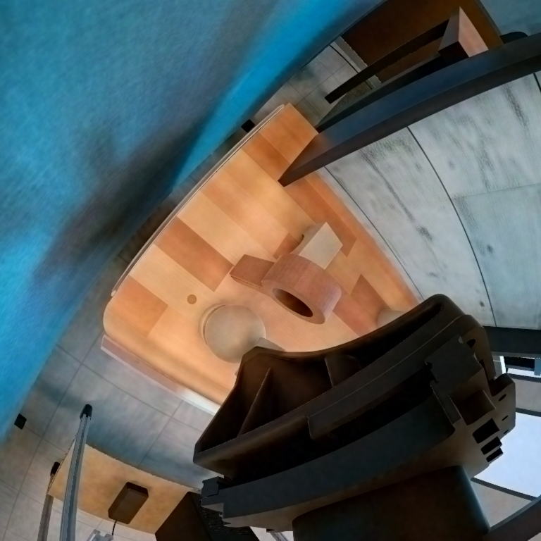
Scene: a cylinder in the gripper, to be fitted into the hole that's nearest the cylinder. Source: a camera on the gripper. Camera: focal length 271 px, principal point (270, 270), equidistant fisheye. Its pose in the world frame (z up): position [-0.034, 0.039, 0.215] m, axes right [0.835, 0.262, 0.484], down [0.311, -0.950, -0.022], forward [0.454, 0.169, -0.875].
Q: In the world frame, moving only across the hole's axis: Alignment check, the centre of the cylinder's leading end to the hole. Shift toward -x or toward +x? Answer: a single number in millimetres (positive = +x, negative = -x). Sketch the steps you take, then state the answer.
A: Move to the right ≈ -9.9 mm, along [0.79, -0.32, 0.53]
Move away from the viewer ≈ 7.8 mm, along [0.49, -0.20, -0.85]
x: -9.9 × 0.79 + 7.8 × 0.49 = -4.0 mm
So: -4.0
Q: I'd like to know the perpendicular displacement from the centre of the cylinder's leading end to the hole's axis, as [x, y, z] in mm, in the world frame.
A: [-4.0, 1.6, -11.9]
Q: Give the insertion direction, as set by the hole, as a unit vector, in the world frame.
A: [0.38, 0.93, 0.00]
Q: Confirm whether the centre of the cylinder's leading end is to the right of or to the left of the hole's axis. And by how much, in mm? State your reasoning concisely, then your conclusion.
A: Leading end at (279, 350), hole at (292, 303)
Gap along the axis ≈ 32.2 mm
Pushed straight in, it lands at (306, 308)
Its miss has a component of 14.9 px to the right
Scale that way ≈ 1.5 px/mm
Offset = 14.9 / 1.5 = 9.9 mm
So: Right, 9.9 mm
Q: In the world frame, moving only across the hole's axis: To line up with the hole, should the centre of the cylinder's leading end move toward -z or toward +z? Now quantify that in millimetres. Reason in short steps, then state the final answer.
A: Move to the right ≈ -9.9 mm, along [0.79, -0.32, 0.53]
Move away from the viewer ≈ 7.8 mm, along [0.49, -0.20, -0.85]
z: -9.9 × 0.53 + 7.8 × -0.85 = -11.9 mm
So: -z, 11.9 mm
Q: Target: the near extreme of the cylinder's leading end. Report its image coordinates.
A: (281, 347)
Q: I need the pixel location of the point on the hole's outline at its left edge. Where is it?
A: (272, 290)
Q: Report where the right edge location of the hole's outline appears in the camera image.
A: (312, 316)
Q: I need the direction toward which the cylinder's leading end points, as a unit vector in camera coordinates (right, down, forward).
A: [0.55, -0.76, 0.35]
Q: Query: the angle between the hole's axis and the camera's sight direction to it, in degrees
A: 74°
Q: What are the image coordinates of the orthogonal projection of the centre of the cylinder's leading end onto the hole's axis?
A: (265, 342)
